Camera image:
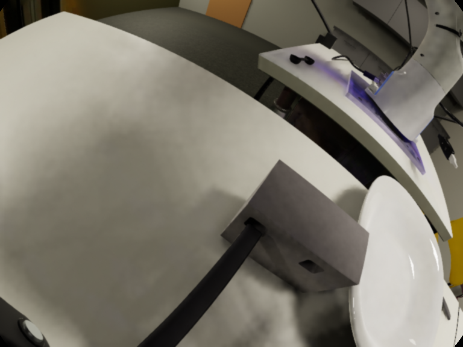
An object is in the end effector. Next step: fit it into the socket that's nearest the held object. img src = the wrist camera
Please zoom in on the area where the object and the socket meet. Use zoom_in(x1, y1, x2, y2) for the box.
zoom_in(190, 210, 290, 310)
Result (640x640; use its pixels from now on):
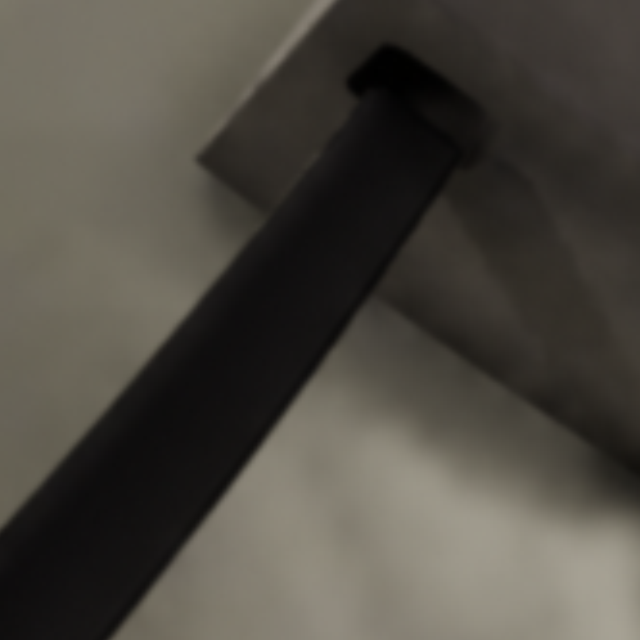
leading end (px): (410, 130)
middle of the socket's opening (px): (427, 109)
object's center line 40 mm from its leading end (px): (69, 561)
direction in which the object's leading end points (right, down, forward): [0.58, -0.58, 0.57]
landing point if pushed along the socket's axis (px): (431, 97)
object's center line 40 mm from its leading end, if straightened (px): (91, 576)

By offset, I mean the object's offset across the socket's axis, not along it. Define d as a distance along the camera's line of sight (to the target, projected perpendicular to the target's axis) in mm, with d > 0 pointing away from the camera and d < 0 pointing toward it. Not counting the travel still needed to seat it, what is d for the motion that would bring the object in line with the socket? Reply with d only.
1.9

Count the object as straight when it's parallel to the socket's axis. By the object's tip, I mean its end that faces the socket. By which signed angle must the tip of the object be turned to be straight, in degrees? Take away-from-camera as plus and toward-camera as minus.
+2°

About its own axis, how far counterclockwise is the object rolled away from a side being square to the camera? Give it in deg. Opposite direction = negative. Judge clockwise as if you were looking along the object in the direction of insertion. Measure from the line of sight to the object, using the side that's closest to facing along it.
-2

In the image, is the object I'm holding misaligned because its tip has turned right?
Yes

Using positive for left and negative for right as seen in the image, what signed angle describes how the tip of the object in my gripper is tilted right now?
-2°
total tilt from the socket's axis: 3 degrees
